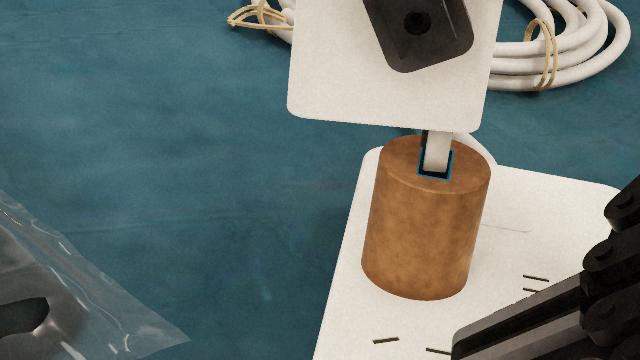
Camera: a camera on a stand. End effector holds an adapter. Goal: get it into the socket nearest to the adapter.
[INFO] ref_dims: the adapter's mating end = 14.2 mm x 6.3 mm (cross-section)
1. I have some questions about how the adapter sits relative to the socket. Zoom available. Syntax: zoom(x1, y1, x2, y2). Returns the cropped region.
zoom(340, 10, 550, 220)
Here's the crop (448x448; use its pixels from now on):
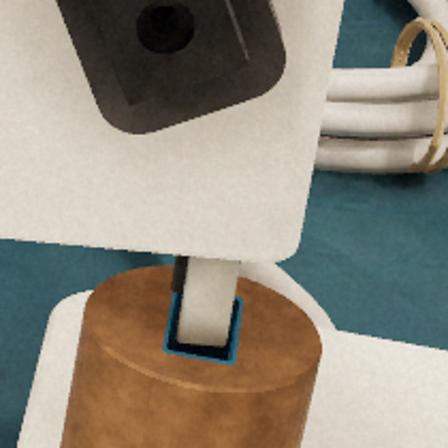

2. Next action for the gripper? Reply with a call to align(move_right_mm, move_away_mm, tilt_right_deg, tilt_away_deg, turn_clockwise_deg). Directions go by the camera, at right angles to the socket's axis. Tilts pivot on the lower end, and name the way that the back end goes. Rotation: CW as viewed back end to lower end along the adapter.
align(0.9, 2.3, 2, 0, 8)

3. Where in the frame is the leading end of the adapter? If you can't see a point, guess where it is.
[197, 317]

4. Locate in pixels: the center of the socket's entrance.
[203, 324]

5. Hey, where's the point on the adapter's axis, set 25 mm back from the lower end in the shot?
[226, 142]

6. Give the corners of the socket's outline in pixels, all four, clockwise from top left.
[176, 288], [240, 300], [231, 361], [166, 349]

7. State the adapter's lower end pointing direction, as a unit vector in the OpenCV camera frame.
[-0.10, 0.85, 0.52]

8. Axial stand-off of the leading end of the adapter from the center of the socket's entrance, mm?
2.0 mm

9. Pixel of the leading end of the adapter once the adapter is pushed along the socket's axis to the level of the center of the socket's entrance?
[194, 331]

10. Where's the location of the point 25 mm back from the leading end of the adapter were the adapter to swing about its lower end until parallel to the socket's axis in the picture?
[232, 142]

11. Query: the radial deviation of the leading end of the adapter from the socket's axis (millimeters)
2.5 mm
